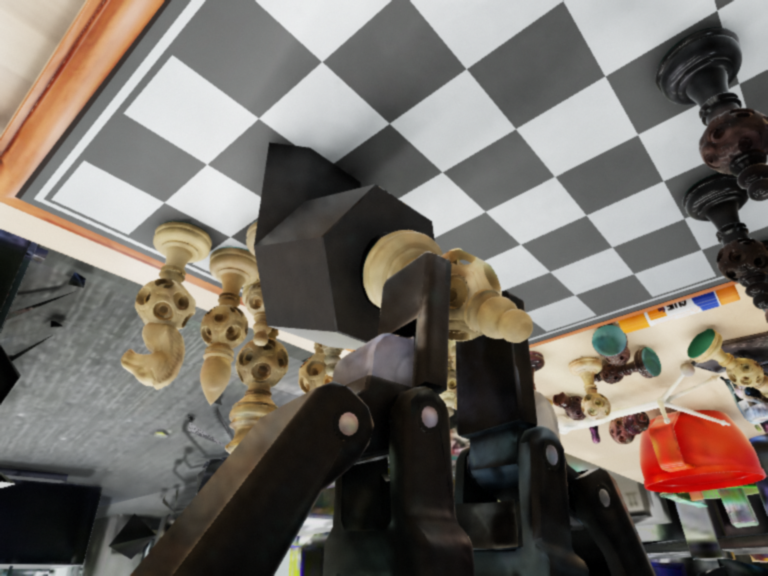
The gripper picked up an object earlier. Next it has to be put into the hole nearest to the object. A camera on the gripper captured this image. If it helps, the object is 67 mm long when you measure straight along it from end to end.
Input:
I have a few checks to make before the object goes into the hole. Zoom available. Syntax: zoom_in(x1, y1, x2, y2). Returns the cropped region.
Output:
zoom_in(280, 50, 670, 440)
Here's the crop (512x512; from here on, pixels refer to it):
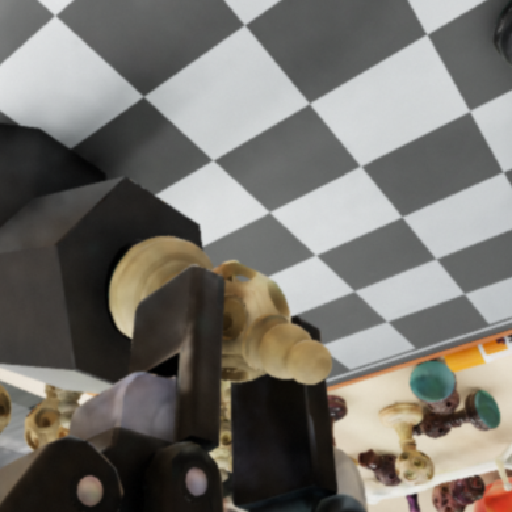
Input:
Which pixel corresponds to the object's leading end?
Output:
(156, 289)
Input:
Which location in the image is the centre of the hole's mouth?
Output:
(143, 290)
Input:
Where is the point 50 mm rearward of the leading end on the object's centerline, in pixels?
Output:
(263, 336)
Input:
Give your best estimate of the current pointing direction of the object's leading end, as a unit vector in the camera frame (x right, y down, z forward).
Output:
[-0.38, -0.22, 0.90]
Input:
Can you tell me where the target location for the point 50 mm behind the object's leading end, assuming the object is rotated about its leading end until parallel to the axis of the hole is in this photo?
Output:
(328, 280)
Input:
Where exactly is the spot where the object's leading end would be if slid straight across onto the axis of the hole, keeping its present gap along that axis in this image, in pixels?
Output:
(167, 289)
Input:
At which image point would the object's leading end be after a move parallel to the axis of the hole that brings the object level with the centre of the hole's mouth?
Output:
(133, 290)
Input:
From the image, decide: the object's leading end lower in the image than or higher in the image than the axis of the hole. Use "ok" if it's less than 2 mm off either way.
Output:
ok
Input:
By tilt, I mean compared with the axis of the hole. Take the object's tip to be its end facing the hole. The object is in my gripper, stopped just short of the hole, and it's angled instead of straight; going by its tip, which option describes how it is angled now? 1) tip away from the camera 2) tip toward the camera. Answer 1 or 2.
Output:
1
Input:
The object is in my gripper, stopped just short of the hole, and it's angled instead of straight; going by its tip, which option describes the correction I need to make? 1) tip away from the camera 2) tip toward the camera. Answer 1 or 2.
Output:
2
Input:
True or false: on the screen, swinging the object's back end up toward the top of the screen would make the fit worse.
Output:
False
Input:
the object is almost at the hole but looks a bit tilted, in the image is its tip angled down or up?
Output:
its tip is angled up.
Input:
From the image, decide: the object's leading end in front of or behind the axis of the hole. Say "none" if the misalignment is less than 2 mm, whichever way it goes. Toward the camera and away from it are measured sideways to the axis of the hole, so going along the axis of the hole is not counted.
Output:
in front
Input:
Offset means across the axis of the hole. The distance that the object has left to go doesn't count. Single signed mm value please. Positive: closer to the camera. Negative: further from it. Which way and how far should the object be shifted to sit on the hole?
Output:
-4
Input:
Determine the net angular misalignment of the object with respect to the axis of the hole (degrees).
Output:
24°
